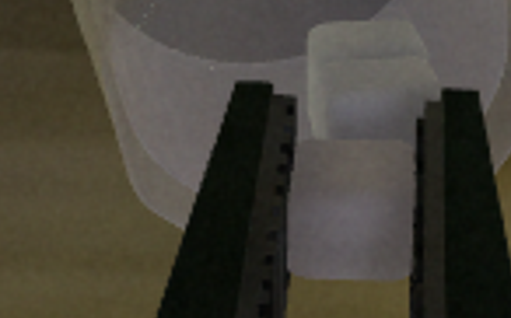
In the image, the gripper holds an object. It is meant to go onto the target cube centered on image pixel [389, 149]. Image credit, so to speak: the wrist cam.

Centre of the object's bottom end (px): (354, 175)
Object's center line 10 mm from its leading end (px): (351, 216)
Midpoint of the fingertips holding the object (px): (354, 177)
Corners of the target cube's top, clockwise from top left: (334, 100), (447, 94), (441, 195), (331, 203)
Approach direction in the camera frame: [-0.23, -0.37, 0.90]
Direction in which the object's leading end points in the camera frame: [-0.01, -0.41, 0.91]
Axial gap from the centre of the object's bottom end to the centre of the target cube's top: 3.4 mm
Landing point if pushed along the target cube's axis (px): (350, 162)

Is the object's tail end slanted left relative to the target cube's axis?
Yes

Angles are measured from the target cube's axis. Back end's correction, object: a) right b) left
a

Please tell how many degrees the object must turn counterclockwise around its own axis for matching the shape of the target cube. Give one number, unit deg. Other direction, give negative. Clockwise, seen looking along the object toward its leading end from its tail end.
0
